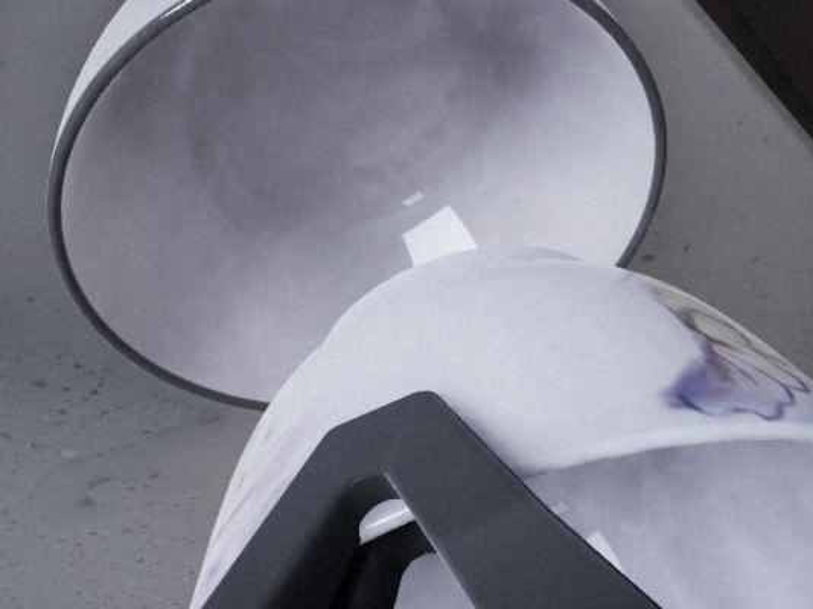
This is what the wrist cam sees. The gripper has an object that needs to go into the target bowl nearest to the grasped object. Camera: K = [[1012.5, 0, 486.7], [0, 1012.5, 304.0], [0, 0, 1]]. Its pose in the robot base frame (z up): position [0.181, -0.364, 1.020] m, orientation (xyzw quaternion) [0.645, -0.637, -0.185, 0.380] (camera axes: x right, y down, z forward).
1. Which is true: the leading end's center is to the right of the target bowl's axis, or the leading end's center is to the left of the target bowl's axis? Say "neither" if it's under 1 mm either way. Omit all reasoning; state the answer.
Right
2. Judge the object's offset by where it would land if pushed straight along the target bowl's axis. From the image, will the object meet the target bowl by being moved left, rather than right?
Yes
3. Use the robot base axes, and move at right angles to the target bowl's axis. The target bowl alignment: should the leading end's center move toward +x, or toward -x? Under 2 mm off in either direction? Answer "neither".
+x
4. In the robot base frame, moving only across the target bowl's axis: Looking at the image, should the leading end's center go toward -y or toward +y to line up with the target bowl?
+y
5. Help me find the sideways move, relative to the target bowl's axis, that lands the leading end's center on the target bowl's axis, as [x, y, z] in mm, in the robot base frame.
[15.7, 14.4, 0.0]
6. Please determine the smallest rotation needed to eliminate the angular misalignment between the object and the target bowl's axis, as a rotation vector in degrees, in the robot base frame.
[0, 1, 0]
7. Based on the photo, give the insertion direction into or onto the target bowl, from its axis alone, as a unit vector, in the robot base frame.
[0.00, 0.00, -1.00]
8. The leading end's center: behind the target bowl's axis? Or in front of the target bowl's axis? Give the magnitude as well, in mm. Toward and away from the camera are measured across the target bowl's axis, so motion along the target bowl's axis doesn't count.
Behind, 19 mm
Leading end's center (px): (471, 355)
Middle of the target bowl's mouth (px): (378, 229)
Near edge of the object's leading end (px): (445, 252)
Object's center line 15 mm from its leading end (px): (491, 421)
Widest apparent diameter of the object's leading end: 316 px
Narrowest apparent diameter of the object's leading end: 189 px
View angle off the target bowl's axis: 44.2°
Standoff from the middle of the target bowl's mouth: 19 mm
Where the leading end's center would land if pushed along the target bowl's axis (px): (448, 282)
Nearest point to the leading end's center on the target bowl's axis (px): (398, 305)
